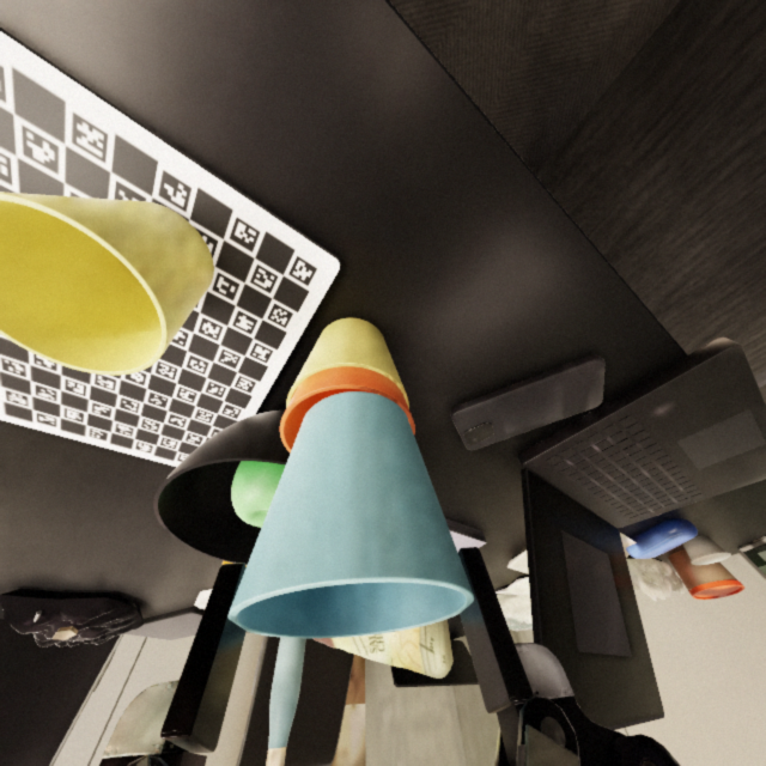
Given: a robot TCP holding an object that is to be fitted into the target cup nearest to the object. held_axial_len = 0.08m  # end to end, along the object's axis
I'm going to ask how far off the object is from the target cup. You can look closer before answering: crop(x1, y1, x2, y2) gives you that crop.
crop(180, 270, 590, 680)
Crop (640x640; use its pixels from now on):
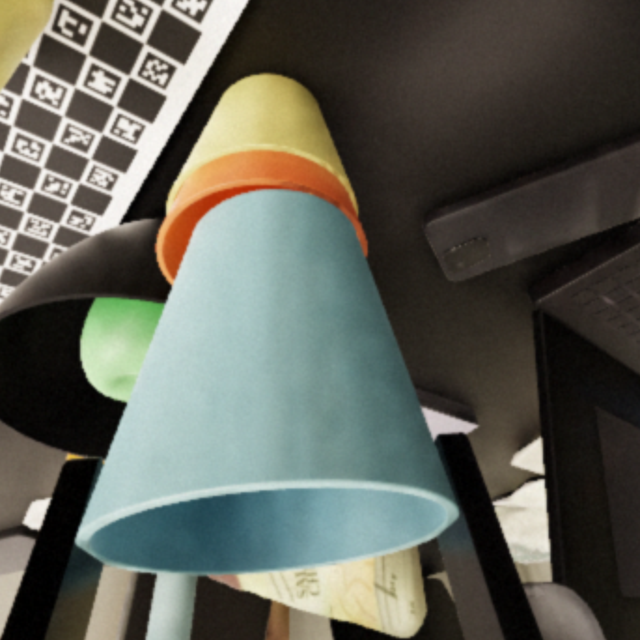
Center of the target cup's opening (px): x=264, y=260
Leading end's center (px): x=275, y=246
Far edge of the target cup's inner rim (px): x=262, y=316
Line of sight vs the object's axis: 50°
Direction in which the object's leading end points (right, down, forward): [-0.07, -0.65, 0.76]
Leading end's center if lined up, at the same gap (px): x=263, y=267
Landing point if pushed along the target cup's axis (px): x=276, y=239
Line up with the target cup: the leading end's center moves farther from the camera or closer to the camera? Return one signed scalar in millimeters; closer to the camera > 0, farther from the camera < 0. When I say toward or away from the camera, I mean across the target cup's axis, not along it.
-11.3
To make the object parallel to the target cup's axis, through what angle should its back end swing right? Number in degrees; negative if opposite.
-1
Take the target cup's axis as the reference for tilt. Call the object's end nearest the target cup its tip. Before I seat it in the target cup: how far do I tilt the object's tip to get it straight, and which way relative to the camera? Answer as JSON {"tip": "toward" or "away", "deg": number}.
{"tip": "away", "deg": 2}
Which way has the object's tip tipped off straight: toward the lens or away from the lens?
Toward the lens, by 2°.
